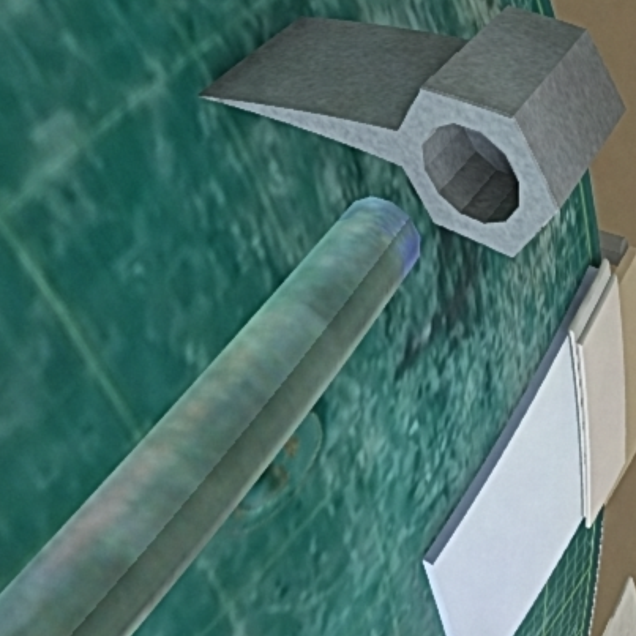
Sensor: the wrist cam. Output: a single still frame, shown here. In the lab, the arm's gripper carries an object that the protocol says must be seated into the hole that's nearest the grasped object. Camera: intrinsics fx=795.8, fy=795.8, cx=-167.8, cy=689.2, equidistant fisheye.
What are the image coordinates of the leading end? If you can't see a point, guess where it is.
x=386, y=229

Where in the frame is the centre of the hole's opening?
x=470, y=174

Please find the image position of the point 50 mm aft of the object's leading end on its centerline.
x=164, y=503

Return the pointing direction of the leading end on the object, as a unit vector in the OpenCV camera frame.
[0.69, -0.72, 0.08]

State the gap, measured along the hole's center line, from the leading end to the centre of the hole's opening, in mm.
25.0 mm

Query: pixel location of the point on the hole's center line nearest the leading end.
x=387, y=267

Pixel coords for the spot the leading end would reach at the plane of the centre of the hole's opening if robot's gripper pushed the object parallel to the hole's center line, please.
x=470, y=138

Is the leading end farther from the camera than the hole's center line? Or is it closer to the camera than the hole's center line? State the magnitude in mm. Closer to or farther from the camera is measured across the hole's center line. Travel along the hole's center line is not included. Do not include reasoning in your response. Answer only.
Closer, 5.0 mm

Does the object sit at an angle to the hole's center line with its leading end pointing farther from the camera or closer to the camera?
Farther

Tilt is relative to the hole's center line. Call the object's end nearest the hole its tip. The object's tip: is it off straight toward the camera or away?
Away, by 13°.
